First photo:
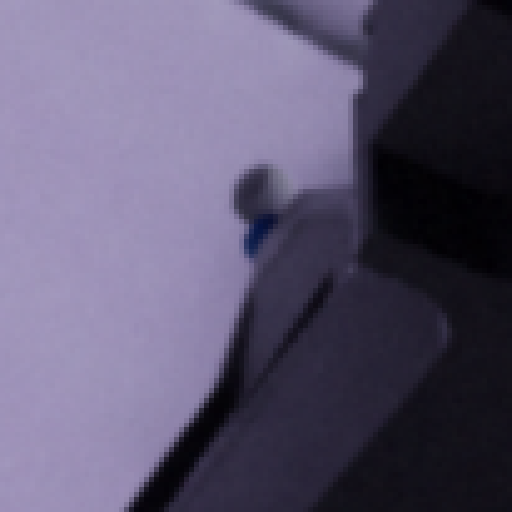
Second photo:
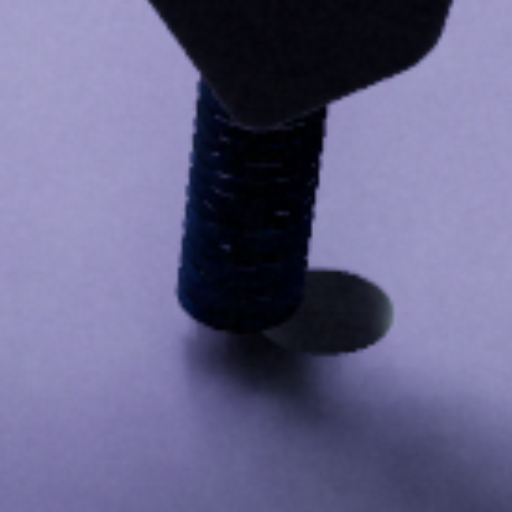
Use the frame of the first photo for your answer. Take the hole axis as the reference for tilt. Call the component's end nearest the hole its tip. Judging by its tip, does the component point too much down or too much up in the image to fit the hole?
down

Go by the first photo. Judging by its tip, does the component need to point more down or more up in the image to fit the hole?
up

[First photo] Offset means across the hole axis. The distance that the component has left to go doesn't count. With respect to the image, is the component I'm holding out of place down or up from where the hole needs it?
down

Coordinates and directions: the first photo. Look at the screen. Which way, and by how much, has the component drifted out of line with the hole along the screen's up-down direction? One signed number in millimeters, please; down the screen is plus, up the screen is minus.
+5.8 mm

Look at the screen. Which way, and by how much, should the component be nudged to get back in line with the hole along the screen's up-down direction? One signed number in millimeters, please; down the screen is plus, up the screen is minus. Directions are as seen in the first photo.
-5.8 mm
